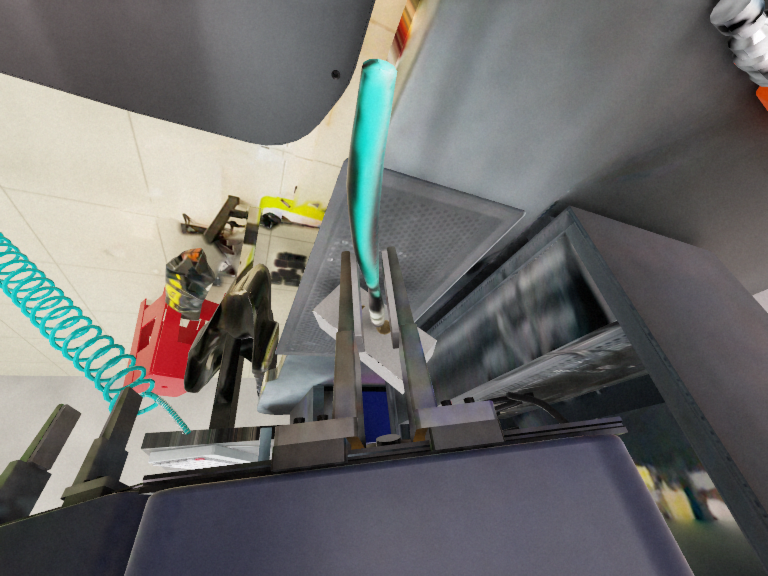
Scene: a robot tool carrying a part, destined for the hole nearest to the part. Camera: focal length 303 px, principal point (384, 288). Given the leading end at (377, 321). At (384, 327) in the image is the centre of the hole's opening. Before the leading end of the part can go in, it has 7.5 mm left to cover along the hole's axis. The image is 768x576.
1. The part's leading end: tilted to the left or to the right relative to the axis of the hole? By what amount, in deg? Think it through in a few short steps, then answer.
Leading end at (377, 321)
50 mm back along its center line: (377, 296)
If it were straight, that would be at (374, 288)
The difference has a component of 1.7 px to the right
At about 1.49 px/mm, that's 1.7 / 1.49 = 1.1 mm
Its back end leans asin(1.1 / 50) = 1° that way, so its leading end points to the left
Answer: 1° left

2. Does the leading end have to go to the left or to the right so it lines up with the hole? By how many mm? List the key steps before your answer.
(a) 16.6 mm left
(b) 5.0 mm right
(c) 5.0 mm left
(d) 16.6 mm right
Leading end at (377, 321), hole at (384, 327)
Gap along the axis ≈ 7.5 mm
Pushed straight in, it lands at (378, 325)
Its miss has a component of 6.0 px to the left
Scale that way ≈ 1.2 px/mm
Offset = 6.0 / 1.2 = 5.0 mm
Answer: b

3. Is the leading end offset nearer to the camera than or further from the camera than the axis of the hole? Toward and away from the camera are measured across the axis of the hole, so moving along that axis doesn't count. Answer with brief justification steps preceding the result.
Leading end at (377, 321), hole at (384, 327)
Gap along the axis ≈ 7.5 mm
Pushed straight in, it lands at (378, 325)
Its miss has a component of 2.4 px further from the camera
Scale that way ≈ 1.09 px/mm
Offset = 2.4 / 1.09 = 2.2 mm
Answer: Further

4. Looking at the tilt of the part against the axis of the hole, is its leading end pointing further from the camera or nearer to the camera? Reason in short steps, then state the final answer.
If it were straight, the part would be seen about 27° from end-on
It's seen about 19° from end-on
Its back end leans 27 - 19 = 8° nearer to the camera, so its leading end points further from the camera
Answer: Further
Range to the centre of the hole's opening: 25.5 cm
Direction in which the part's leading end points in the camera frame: [-0.01, 0.42, 0.91]
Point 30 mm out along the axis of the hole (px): (383, 309)
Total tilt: 8°
